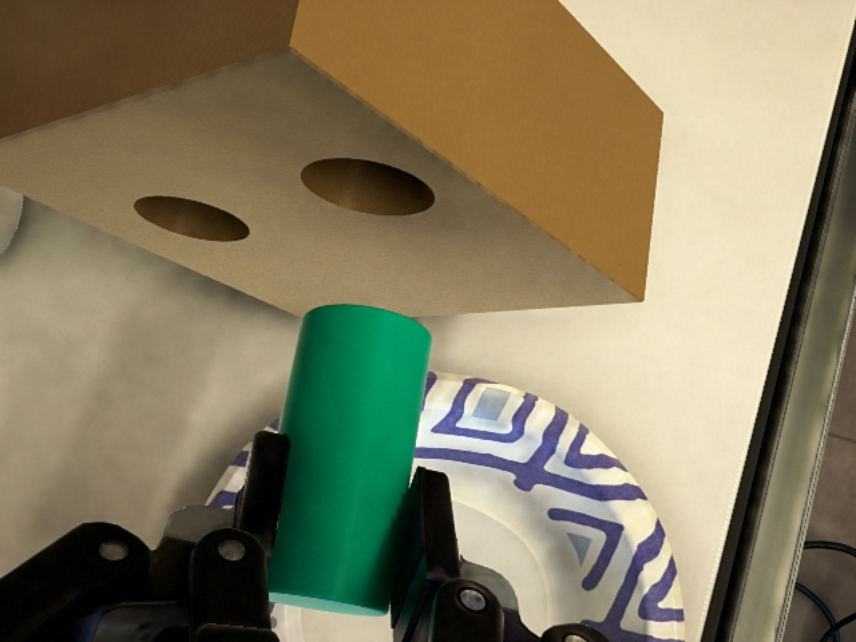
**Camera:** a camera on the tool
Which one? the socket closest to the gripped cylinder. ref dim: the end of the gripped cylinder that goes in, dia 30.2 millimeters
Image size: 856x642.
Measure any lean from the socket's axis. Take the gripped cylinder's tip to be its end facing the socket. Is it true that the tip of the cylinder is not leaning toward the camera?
Yes
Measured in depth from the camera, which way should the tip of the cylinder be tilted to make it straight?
Toward the camera
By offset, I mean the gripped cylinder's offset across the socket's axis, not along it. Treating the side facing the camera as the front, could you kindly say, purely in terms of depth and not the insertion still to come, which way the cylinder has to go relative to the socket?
Toward the front
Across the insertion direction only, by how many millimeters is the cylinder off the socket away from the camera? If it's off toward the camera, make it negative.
+3.2 mm
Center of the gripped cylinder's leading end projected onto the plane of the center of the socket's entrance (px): (391, 198)
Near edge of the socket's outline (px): (372, 161)
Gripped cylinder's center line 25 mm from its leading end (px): (348, 434)
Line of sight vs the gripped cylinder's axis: 70°
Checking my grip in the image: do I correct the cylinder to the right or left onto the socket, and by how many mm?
Left, 5.9 mm
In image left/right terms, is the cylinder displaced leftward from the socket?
No
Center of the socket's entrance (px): (367, 188)
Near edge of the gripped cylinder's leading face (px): (373, 305)
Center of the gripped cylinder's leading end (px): (367, 329)
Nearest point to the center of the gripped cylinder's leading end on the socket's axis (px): (342, 320)
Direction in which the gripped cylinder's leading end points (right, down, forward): [0.14, -0.92, 0.36]
